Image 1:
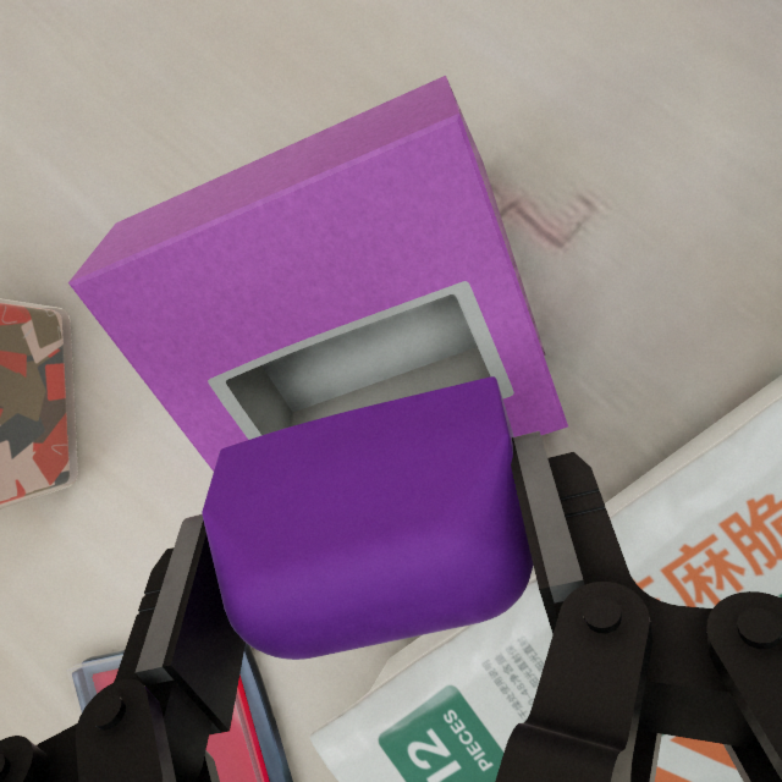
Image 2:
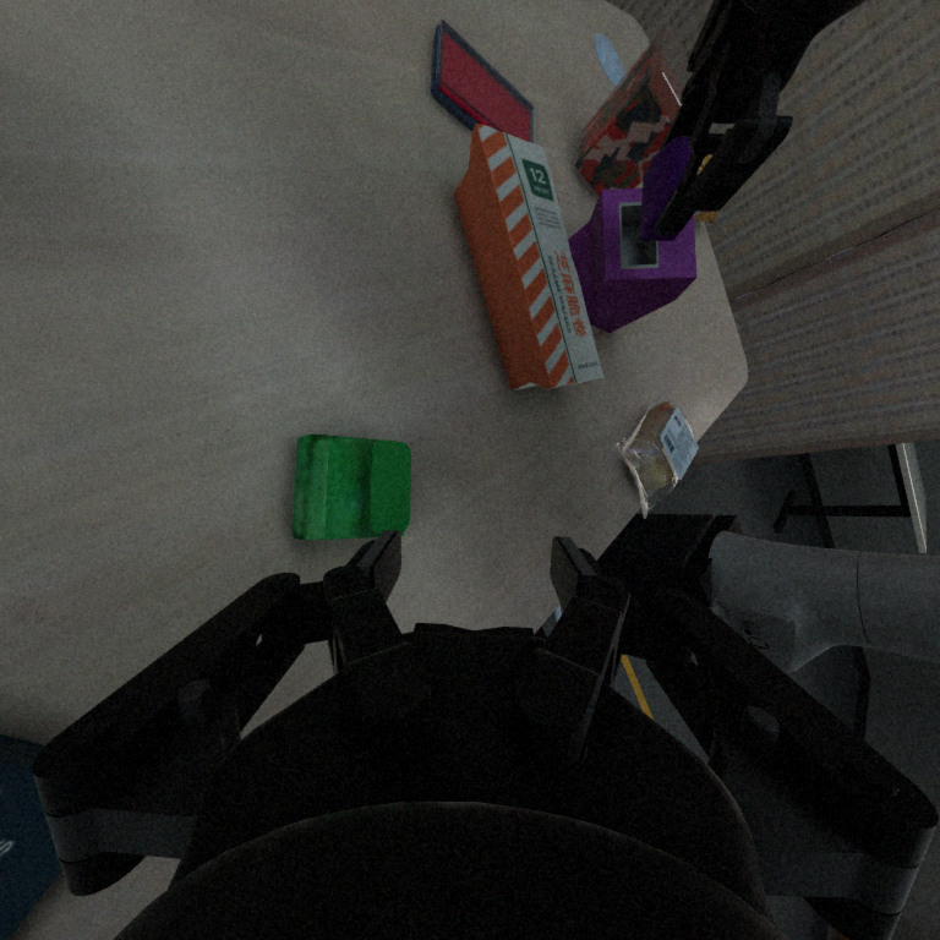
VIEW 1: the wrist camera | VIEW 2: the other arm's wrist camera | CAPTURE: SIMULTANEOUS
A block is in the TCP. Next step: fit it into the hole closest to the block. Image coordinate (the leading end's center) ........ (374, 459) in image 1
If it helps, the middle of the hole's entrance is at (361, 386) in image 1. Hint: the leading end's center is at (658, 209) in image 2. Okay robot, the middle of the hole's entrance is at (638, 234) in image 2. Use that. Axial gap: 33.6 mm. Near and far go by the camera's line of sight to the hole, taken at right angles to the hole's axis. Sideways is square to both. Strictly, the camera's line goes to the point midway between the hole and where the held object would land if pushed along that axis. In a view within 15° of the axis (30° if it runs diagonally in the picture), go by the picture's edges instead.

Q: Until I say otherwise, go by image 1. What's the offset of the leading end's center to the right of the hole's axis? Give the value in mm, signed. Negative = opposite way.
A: 3.6
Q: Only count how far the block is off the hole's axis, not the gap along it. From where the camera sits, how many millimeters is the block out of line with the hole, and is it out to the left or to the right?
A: 3.6 mm, to the right
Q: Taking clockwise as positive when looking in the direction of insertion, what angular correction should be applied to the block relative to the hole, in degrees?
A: -5°
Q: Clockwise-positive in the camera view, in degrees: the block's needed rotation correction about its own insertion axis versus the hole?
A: -5°
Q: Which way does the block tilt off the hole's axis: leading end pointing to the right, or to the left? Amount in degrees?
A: 0°
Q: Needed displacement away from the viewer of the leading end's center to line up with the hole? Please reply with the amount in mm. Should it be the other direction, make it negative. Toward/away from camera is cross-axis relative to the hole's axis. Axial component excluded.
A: 3.8
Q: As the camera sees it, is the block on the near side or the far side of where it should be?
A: the near side
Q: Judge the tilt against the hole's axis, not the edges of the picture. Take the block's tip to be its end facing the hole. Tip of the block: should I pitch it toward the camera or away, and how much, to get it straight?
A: Away, 2°
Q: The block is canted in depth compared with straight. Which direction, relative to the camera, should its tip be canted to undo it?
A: Away from the camera
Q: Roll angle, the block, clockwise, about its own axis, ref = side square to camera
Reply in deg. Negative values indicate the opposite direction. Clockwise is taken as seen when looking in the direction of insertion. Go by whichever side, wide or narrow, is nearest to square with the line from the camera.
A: -18
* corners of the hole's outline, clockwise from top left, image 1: (222, 378), (455, 291), (497, 394), (282, 466)
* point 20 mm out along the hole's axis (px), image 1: (359, 433)
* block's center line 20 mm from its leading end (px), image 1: (374, 527)
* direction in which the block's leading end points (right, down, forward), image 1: [-0.02, -0.61, 0.80]
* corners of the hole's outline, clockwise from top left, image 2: (621, 205), (654, 204), (657, 264), (623, 265)
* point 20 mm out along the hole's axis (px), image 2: (648, 217)
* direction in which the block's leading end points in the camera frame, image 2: [0.08, 0.09, 0.99]
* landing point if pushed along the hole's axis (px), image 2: (641, 239)
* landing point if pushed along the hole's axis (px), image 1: (375, 375)
